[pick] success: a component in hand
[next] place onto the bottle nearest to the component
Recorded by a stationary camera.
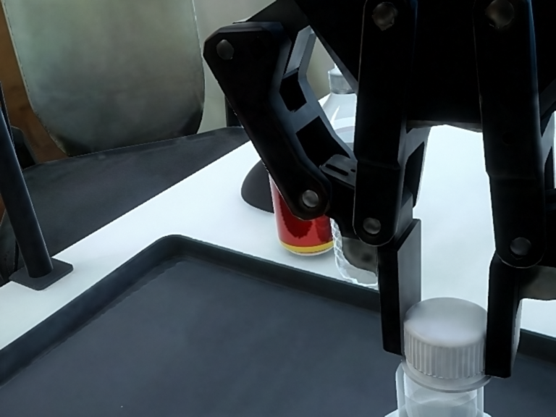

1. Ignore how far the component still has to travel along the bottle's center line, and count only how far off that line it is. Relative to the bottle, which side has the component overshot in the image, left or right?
Right
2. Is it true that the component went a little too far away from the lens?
No
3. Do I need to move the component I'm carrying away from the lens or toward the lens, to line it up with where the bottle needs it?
I need to move it away from the lens.
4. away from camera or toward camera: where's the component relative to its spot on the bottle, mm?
toward camera, 3.4 mm
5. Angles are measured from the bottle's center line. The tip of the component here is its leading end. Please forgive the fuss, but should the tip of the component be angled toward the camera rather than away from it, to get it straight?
No
